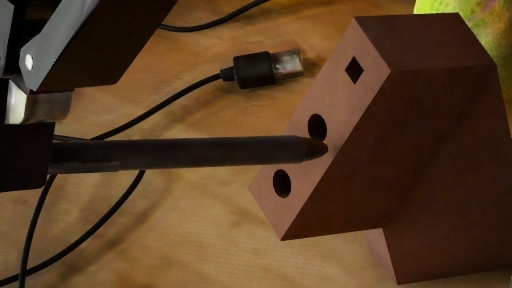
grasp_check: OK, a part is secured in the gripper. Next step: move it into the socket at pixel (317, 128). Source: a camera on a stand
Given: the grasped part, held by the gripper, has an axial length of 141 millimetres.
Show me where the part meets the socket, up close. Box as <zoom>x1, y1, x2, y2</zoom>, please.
<zoom>240, 30, 410, 200</zoom>
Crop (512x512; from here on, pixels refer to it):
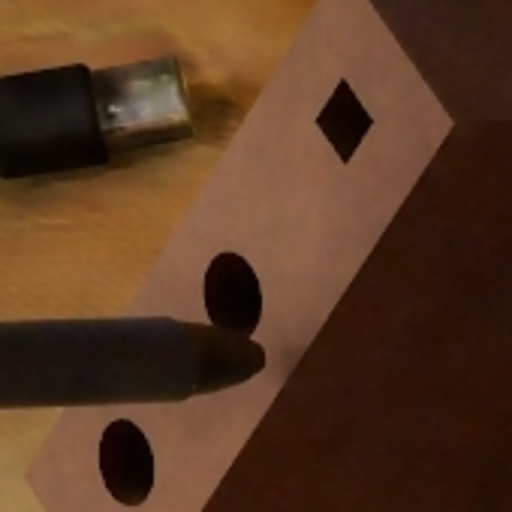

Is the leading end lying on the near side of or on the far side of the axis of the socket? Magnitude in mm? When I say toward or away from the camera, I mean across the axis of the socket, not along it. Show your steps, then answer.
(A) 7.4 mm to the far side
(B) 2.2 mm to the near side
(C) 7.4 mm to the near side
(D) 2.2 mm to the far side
Leading end at [260, 357], socket at [232, 296]
Gap along the axis ≈ 2.9 mm
Pushed straight in, it lands at [279, 355]
Its miss has a component of 41.4 px to the near side
Scale that way ≈ 5.62 px/mm
Offset = 41.4 / 5.62 = 7.4 mm
Answer: C

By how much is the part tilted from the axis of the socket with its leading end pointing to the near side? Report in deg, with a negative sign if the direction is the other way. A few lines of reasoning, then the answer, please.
If it were straight, the part would be seen about 50° from end-on
It's seen about 53° from end-on
Its back end leans 53 - 50 = 3° to the far side, so its leading end points to the near side
Answer: 3

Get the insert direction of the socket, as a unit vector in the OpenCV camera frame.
[0.78, -0.07, 0.62]

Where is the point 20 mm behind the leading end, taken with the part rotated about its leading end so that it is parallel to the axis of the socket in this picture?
[124, 370]
